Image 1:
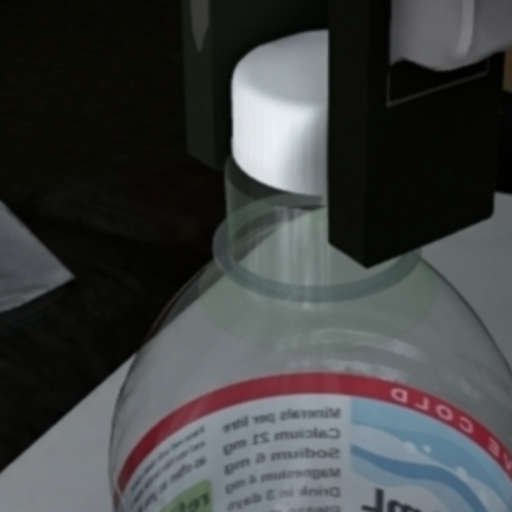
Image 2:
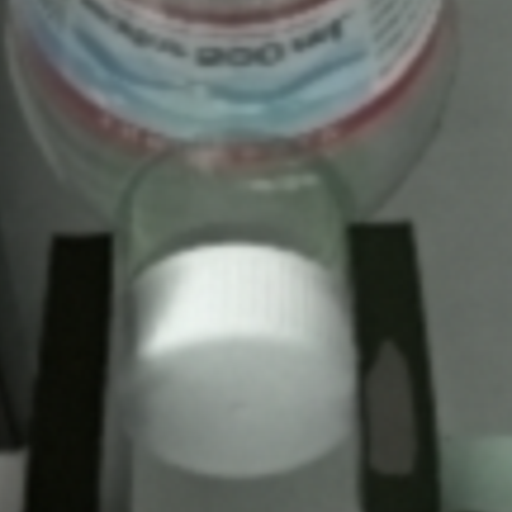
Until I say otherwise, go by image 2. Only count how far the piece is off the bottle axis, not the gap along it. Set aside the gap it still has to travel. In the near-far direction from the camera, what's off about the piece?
It's too far from the camera.
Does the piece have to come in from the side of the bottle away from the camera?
Yes
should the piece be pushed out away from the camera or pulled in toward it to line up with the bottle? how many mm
pulled in toward the camera, 3.4 mm
